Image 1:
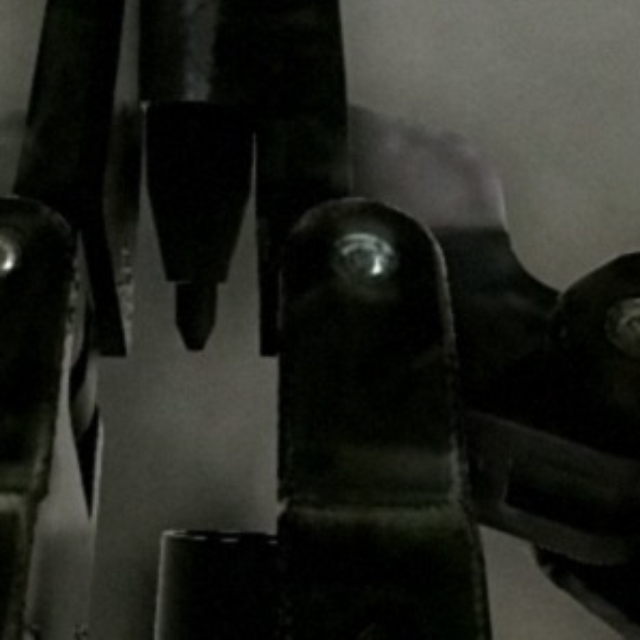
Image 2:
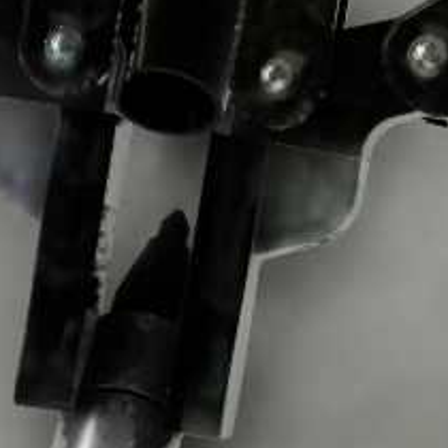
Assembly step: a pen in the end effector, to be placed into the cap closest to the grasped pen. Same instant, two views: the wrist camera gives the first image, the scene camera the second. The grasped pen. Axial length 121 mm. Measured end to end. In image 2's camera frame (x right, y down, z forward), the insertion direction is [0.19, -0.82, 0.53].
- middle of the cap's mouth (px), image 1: [246, 536]
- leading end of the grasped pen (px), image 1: [194, 352]
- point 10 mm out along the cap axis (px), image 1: [248, 426]
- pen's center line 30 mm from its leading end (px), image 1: [202, 46]
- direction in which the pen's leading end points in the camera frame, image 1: [-0.03, 0.99, -0.15]
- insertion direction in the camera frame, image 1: [-0.04, 0.96, -0.28]
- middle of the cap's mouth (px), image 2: [165, 101]
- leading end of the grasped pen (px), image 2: [179, 211]
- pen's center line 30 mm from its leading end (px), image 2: [131, 387]
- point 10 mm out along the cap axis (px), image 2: [150, 163]
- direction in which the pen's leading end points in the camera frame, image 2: [0.19, -0.74, 0.64]
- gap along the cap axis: 1.66 cm
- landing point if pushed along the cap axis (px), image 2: [204, 108]
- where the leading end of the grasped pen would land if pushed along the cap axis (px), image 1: [189, 534]

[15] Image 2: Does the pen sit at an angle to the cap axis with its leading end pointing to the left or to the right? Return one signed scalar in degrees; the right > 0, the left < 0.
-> 1

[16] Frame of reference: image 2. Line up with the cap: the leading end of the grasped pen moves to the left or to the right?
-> left

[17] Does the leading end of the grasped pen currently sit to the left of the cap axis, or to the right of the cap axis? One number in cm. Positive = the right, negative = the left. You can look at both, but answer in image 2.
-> 0.52

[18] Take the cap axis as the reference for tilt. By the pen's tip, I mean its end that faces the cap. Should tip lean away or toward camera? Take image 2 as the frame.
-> toward

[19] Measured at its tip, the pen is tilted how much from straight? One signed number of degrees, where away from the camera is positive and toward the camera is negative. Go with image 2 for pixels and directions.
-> +8°

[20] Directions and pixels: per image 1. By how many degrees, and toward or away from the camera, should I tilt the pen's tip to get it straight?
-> 8 degrees, toward the camera.

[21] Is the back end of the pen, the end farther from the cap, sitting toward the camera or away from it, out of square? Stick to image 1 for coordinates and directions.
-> Toward the camera
